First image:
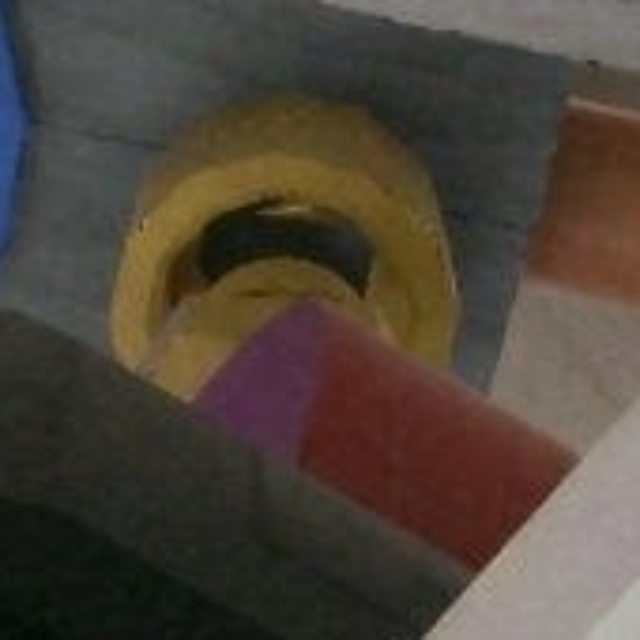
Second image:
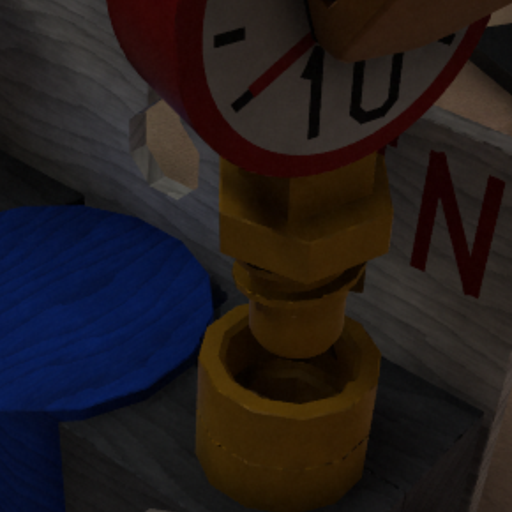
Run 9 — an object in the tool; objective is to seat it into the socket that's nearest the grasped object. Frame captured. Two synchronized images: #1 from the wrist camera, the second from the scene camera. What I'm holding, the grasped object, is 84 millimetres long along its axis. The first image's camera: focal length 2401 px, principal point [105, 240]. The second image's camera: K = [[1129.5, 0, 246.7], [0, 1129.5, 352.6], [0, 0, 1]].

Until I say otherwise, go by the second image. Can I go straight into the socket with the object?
Not yet. Swing the object's rear end 3.7 degrees further from the camera, pivoting on its leading end. Then guide it straight in.
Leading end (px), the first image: [283, 332]
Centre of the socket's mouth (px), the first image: [281, 320]
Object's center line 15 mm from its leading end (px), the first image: [277, 408]
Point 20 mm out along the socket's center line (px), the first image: [276, 403]
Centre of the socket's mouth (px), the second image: [290, 353]
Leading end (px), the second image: [295, 330]
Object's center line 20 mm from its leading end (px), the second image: [301, 231]
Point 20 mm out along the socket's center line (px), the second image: [301, 253]
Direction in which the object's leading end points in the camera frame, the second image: [-0.01, 0.71, 0.70]
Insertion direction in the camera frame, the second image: [-0.05, 0.75, 0.66]
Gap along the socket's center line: 5 mm
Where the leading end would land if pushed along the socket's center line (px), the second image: [293, 352]
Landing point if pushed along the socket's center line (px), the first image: [284, 315]
